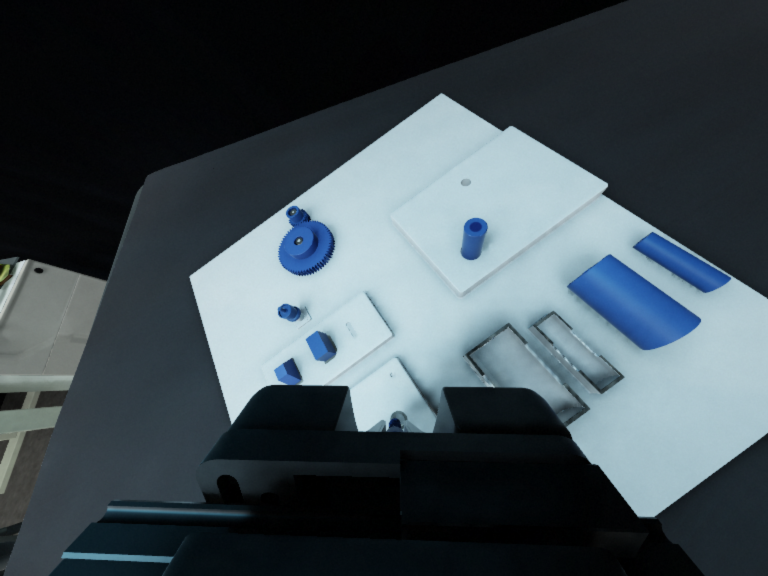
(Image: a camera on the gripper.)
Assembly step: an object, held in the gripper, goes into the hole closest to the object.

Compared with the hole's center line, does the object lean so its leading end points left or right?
left
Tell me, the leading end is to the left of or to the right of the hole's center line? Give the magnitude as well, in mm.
0.0 mm
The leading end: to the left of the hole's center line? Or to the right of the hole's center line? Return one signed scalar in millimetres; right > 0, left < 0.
0.0
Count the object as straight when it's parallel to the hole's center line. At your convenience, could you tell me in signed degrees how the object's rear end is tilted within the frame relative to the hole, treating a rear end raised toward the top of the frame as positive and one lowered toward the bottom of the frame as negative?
-10°
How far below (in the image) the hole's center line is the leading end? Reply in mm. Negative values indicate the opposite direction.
+0.3
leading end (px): (394, 424)
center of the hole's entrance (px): (398, 420)
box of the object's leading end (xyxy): [388, 417, 401, 431]
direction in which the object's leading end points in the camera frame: [0.05, 0.17, 0.98]
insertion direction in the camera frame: [0.24, 0.33, 0.91]
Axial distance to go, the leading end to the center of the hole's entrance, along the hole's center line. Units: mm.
Unclear from nearly end-on: roughly 6 to 27 mm. A side view would help.
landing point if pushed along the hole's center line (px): (398, 420)
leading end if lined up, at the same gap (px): (394, 423)
